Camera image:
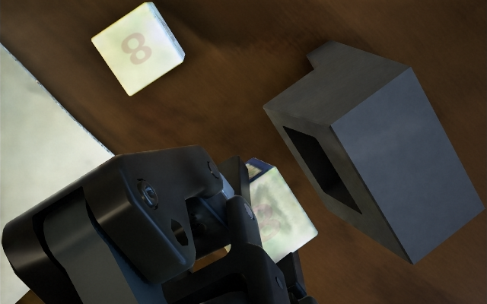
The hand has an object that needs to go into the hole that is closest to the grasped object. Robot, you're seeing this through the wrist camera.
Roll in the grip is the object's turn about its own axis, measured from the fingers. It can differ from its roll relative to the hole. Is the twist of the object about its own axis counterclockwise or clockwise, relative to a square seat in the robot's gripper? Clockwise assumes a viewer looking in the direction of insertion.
Counterclockwise
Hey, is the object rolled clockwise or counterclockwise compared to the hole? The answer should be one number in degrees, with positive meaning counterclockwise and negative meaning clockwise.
4.6
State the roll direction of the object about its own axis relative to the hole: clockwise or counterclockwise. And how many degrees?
4.6 degrees counterclockwise
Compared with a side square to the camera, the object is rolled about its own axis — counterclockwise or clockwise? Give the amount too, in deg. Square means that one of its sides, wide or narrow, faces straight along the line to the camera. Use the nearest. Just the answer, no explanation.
18.3 degrees clockwise
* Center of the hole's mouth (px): (320, 167)
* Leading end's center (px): (285, 192)
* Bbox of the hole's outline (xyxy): [281, 125, 363, 215]
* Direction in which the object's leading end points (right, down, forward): [0.81, -0.57, 0.13]
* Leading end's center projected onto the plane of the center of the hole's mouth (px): (321, 165)
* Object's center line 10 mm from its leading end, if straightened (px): (263, 208)
